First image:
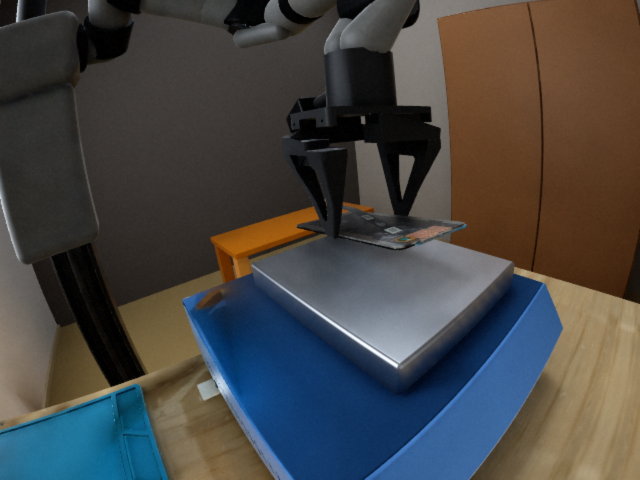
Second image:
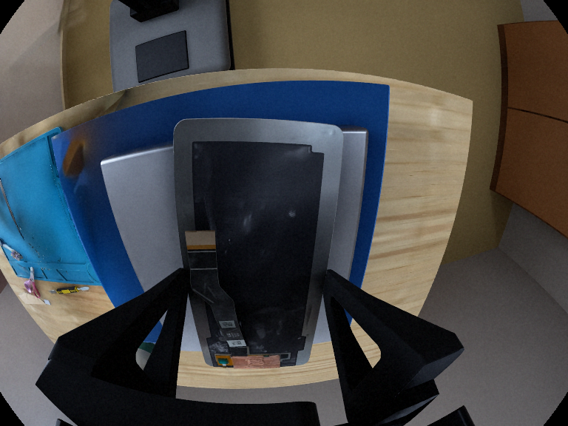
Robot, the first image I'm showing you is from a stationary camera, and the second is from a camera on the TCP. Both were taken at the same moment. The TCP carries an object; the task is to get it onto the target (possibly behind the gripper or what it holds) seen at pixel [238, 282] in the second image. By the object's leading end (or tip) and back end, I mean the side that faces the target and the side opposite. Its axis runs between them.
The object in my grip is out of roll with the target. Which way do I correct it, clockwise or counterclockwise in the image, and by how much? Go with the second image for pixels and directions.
Counterclockwise, by 5°.

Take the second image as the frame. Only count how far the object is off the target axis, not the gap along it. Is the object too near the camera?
Yes

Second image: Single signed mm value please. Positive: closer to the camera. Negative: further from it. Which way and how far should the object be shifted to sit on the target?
-24.0

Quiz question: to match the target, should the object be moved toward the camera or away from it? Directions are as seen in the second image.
Away from it

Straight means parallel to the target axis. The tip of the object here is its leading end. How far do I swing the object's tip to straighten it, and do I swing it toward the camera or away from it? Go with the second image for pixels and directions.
7°, toward the camera

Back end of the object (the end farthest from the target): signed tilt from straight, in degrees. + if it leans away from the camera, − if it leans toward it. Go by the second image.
-7°

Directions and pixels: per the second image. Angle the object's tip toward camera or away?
toward

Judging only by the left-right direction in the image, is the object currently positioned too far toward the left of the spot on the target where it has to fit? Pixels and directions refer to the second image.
No

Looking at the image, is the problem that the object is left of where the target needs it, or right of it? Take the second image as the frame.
It's right of it.
